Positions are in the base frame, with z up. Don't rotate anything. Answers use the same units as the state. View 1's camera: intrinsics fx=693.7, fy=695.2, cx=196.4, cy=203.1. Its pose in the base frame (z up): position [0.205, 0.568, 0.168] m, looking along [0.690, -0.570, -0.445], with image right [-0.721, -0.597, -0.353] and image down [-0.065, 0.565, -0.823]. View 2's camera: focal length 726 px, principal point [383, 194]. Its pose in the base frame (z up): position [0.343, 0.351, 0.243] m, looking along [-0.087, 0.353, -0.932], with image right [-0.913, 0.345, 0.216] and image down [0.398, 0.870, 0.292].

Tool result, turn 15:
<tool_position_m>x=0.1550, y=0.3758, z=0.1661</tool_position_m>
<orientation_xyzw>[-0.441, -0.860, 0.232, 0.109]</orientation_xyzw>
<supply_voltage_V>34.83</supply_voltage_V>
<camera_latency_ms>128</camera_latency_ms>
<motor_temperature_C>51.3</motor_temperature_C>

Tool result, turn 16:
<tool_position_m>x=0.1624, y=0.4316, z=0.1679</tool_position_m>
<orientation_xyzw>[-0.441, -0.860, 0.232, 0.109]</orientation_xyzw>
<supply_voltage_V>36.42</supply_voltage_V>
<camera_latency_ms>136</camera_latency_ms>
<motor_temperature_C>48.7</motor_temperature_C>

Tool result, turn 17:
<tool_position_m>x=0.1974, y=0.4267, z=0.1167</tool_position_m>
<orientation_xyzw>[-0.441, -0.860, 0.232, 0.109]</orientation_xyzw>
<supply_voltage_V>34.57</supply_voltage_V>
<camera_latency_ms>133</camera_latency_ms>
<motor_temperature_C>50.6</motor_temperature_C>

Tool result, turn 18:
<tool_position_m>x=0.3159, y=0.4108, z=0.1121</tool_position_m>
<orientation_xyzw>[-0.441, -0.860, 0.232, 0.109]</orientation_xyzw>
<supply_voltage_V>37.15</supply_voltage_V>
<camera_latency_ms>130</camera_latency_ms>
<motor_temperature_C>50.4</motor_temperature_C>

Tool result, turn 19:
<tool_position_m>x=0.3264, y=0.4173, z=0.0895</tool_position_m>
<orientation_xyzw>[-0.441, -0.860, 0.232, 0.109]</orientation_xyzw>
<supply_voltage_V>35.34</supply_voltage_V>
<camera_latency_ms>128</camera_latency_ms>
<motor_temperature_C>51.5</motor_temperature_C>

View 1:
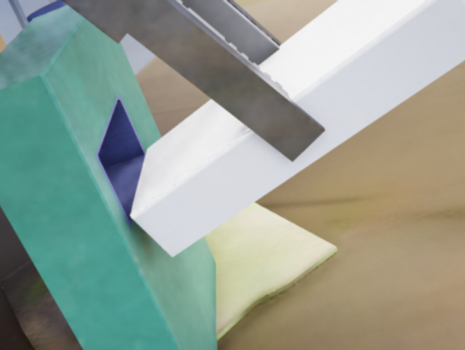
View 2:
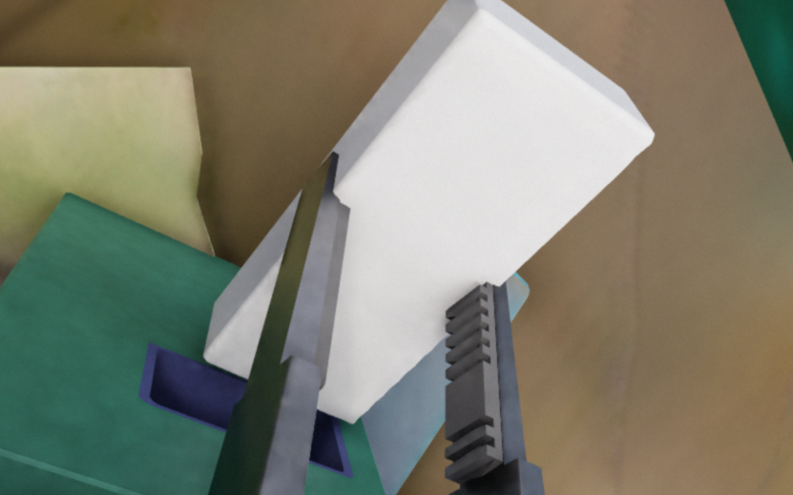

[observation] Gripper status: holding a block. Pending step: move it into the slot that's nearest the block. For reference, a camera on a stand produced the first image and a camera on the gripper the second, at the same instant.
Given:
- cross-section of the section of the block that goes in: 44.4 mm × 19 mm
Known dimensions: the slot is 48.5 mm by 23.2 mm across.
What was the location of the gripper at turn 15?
x=0.1550, y=0.3758, z=0.1661
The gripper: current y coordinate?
0.4173 m
